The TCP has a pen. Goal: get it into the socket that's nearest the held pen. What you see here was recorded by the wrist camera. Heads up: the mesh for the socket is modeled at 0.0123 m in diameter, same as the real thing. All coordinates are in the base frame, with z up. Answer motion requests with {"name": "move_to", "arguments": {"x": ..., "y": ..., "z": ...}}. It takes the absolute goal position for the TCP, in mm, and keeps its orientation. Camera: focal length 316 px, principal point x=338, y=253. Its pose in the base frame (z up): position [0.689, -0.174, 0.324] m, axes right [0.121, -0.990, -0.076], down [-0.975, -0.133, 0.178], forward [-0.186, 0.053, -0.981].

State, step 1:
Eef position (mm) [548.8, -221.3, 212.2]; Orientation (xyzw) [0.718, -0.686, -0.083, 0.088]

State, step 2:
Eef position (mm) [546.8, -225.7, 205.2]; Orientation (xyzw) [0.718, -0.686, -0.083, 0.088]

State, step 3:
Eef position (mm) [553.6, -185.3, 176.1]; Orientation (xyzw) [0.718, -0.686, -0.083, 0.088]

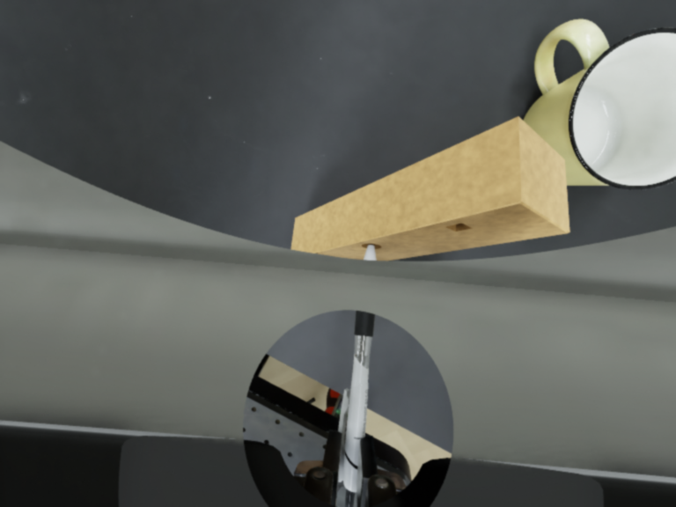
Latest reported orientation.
[0.718, -0.686, -0.083, 0.088]
